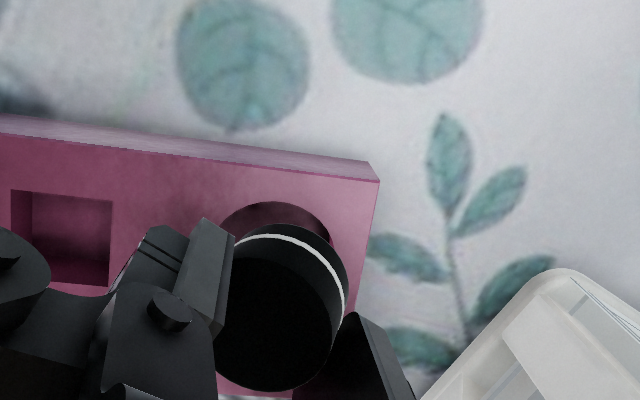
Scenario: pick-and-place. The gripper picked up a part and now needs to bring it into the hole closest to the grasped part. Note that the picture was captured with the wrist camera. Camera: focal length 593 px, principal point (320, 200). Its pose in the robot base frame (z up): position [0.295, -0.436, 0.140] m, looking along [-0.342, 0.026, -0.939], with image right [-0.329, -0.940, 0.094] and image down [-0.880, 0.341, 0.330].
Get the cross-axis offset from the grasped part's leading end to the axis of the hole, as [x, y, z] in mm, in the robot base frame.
[1.9, 3.1, 0.0]
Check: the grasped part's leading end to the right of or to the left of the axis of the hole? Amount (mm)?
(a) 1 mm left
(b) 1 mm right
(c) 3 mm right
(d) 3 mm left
c
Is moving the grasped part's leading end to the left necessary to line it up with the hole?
Yes
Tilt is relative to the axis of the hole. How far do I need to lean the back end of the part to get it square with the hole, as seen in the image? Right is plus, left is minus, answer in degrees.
19°
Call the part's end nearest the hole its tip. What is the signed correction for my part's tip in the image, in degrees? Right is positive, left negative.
-19°
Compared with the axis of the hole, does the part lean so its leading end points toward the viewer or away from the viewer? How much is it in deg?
1 degree away
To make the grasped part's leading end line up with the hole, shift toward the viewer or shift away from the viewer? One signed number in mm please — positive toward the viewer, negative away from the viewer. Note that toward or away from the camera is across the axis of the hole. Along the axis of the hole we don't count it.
1
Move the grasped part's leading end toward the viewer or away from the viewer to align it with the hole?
Toward
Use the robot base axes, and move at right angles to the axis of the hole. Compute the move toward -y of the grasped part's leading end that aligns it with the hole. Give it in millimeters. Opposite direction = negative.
-3
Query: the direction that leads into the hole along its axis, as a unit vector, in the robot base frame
[0.00, 0.00, -1.00]
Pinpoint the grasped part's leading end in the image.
(288, 279)
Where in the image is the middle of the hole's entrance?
(271, 262)
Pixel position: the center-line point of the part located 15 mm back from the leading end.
(266, 314)
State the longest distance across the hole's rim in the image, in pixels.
129
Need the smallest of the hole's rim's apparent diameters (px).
116
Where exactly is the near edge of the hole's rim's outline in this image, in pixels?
(267, 201)
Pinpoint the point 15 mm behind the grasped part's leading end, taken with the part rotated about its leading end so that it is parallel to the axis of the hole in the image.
(292, 315)
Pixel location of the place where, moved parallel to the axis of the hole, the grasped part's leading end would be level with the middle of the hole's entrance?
(287, 264)
